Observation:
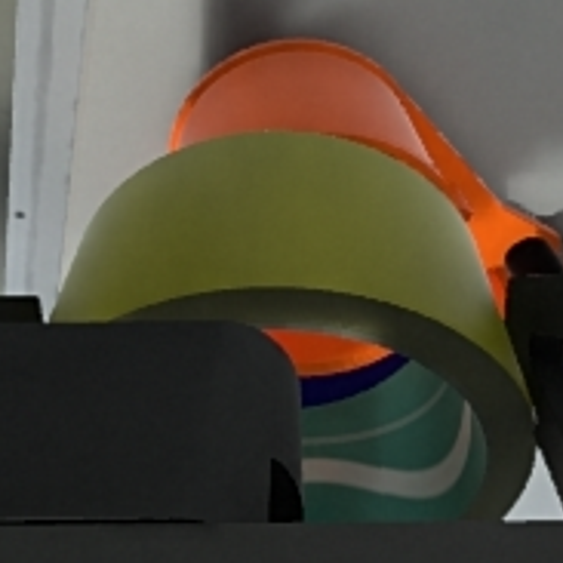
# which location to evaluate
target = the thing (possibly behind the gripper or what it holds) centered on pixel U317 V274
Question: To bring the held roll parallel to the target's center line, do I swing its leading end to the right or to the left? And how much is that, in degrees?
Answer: left, 5.4 degrees

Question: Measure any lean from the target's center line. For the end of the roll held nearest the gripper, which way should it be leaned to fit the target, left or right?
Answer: right

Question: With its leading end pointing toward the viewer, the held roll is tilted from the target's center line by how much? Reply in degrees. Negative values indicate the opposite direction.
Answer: 0.8

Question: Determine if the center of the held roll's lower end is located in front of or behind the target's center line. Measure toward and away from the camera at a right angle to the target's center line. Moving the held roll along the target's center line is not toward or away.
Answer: behind

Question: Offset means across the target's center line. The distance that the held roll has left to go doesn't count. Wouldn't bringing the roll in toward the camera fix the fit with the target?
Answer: Yes

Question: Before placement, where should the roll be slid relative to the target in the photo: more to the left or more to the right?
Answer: It should be slid more to the right.

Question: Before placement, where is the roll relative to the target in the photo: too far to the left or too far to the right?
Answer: It's too far to the left.

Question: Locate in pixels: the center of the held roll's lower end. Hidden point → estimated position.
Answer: [279, 306]

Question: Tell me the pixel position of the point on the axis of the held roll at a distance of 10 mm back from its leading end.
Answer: [278, 337]

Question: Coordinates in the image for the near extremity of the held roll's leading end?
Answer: [246, 129]

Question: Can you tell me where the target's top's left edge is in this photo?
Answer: [166, 298]

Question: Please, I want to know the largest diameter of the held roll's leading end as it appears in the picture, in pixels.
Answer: 406 px

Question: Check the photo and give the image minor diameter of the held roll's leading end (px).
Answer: 301 px

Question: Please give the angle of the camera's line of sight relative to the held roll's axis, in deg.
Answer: 43.3 degrees

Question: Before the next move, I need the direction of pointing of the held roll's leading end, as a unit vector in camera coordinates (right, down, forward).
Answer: [-0.01, -0.61, 0.79]

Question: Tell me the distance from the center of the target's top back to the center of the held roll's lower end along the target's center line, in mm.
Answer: 7.4 mm

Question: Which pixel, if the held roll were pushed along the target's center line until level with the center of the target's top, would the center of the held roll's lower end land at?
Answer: [277, 286]

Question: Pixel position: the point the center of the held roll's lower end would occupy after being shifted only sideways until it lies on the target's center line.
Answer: [321, 294]
